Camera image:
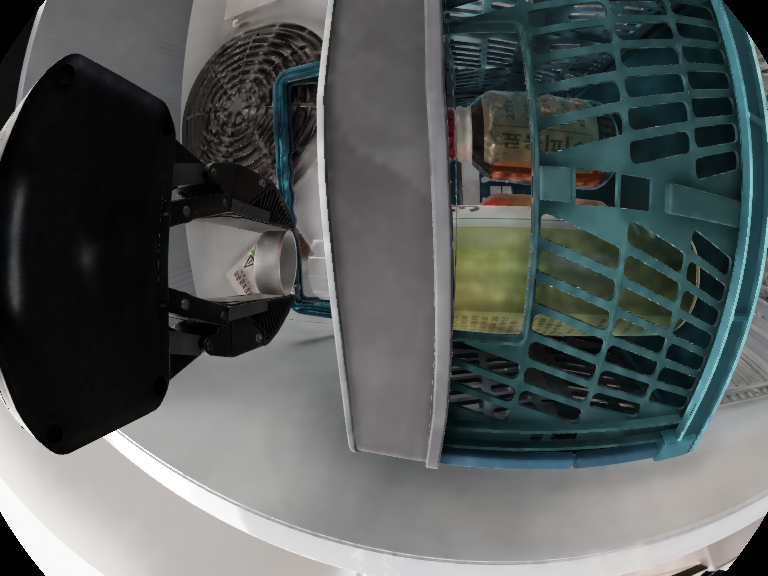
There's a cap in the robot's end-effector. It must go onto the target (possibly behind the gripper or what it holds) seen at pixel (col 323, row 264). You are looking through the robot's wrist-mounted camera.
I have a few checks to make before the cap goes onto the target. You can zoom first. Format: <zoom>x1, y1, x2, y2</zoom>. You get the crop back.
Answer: <zoom>250, 190, 390, 330</zoom>
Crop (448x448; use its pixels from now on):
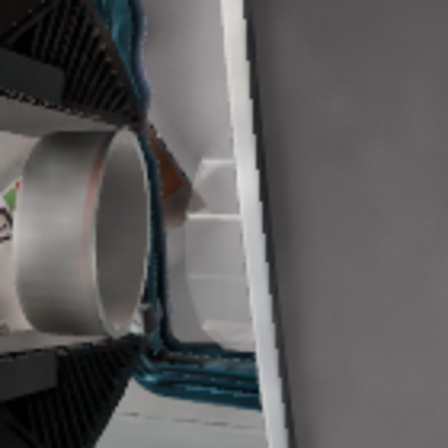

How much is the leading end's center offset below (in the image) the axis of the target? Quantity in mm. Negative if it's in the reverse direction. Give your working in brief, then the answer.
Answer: Leading end at x=124, y=234, target at x=235, y=239
Gap along the axis ≈ 34.4 mm
Pushed straight on, it lands at x=291, y=238
Its miss has a component of 2.4 px up in the image
Scale that way ≈ 6.11 px/mm
Offset = 2.4 / 6.11 = 0.4 mm
=> -0.4

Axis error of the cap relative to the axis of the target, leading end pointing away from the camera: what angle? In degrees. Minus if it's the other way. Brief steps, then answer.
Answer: Leading end at x=124, y=234
10 mm back along its center line: x=74, y=233
If it were straight, that would be at x=80, y=233
The difference has a component of 8.0 px toward the camera
At about 2.9 px/mm, that's 8.0 / 2.9 = 2.8 mm
Its rear end leans asin(2.8 / 10) = 16° that way, so its leading end points away from the camera
=> 16

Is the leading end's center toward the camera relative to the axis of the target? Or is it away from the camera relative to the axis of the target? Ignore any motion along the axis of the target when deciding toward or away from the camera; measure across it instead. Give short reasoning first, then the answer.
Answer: Leading end at x=124, y=234, target at x=235, y=239
Gap along the axis ≈ 34.4 mm
Pushed straight on, it lands at x=291, y=238
Its miss has a component of 55.6 px away from the camera
Scale that way ≈ 2.43 px/mm
Offset = 55.6 / 2.43 = 22.9 mm
=> away

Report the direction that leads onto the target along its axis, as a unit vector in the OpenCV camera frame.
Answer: [0.97, 0.05, -0.24]

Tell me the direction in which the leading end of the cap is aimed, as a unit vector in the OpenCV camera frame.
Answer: [1.00, 0.04, 0.04]
